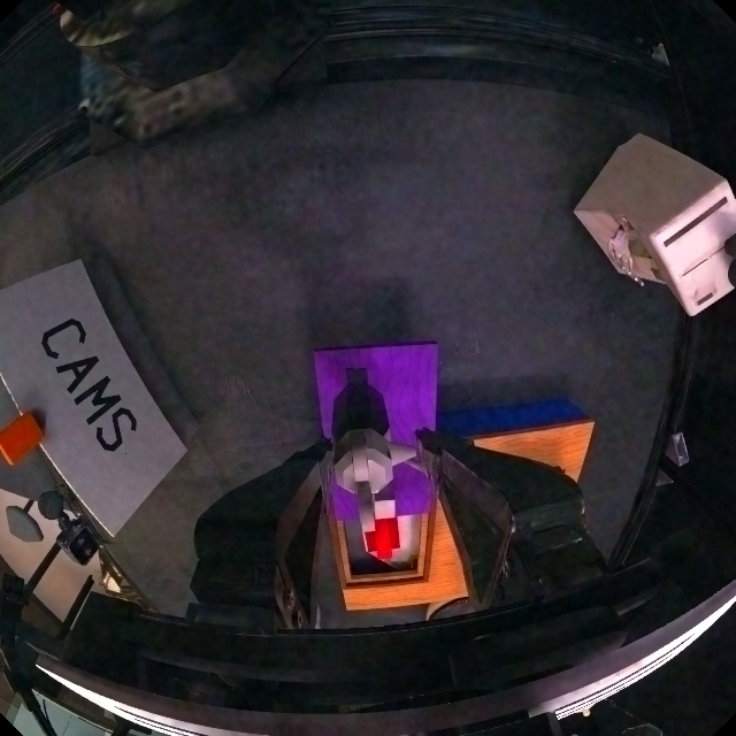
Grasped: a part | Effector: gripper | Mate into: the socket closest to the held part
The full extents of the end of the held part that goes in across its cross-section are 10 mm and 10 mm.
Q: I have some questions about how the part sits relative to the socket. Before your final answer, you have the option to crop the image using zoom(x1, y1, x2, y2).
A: zoom(300, 340, 420, 460)
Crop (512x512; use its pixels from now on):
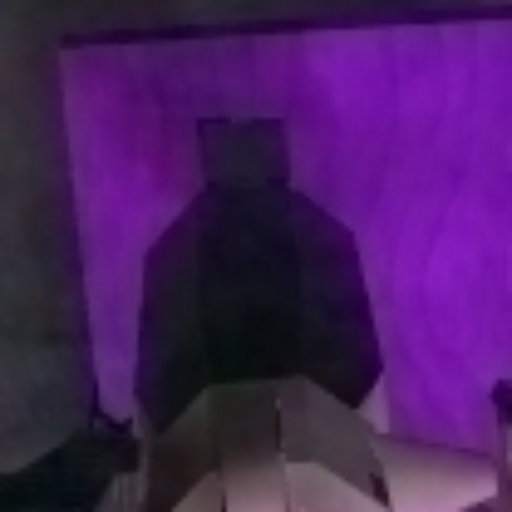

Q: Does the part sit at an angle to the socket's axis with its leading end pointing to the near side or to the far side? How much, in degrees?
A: Far side, 1°

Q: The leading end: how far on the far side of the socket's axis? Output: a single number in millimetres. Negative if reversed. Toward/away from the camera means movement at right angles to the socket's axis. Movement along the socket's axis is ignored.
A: 6.3

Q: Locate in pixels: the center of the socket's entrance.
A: [246, 159]

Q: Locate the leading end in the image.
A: [248, 205]

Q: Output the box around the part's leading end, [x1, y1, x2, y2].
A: [216, 175, 279, 234]

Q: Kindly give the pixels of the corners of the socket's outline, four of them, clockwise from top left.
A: [201, 122], [286, 117], [290, 194], [207, 200]

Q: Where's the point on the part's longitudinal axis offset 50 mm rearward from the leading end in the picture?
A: [260, 384]

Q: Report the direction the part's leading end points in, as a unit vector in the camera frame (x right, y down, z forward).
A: [-0.05, -0.34, 0.94]

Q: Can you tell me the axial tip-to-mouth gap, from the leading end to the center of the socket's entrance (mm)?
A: 1.7 mm

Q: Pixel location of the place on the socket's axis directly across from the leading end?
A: [246, 163]

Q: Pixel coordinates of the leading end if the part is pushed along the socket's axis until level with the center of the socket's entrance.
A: [248, 200]

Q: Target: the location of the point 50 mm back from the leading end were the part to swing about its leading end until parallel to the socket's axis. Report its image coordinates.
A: [262, 390]

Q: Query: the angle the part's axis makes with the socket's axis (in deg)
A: 1°
